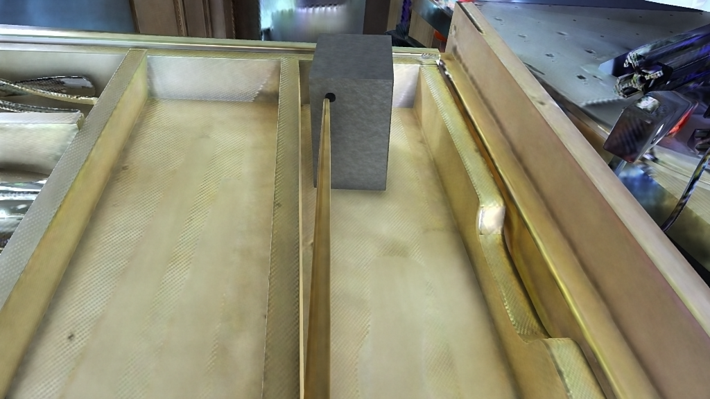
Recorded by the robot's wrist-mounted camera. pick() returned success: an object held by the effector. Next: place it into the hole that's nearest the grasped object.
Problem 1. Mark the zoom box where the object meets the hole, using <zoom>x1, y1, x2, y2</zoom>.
<zoom>280, 50, 380, 150</zoom>
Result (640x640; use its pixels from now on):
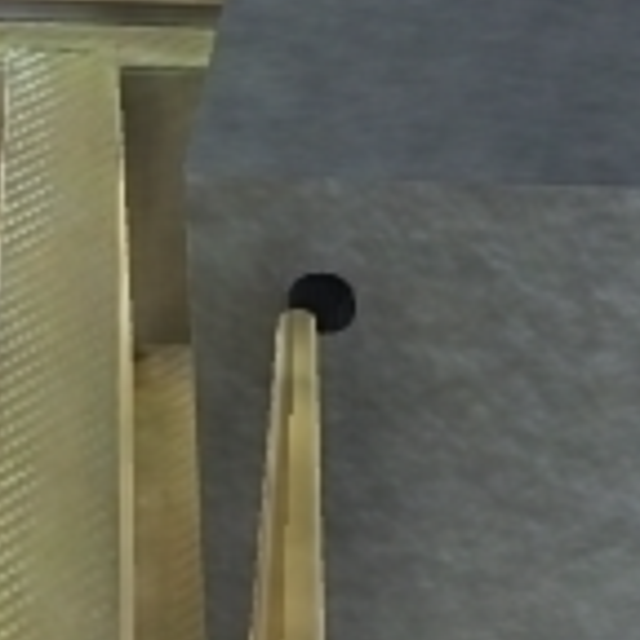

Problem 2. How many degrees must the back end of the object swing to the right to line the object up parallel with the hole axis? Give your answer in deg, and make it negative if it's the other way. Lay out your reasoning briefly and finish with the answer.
Leading end at (297, 325)
30 mm back along its center line: (290, 543)
If it were straight, that would be at (262, 536)
The difference has a component of 29.0 px to the right
At about 14.75 px/mm, that's 29.0 / 14.75 = 2.0 mm
Its back end leans asin(2.0 / 30) = 4° that way, so its leading end points to the left
Answer: -4

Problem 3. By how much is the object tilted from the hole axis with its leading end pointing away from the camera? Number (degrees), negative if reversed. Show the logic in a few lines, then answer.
If it were straight, the object would be seen about 29° from end-on
It's seen about 29° from end-on
Its back end leans 29 - 29 = 0°
Answer: 0

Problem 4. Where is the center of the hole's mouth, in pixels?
(321, 303)

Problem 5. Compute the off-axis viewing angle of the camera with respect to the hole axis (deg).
28 degrees

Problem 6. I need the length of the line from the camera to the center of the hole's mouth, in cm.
24.3 cm

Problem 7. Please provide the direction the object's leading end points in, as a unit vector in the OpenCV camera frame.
[-0.03, -0.65, 0.76]

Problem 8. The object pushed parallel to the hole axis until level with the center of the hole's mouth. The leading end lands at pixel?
(301, 298)
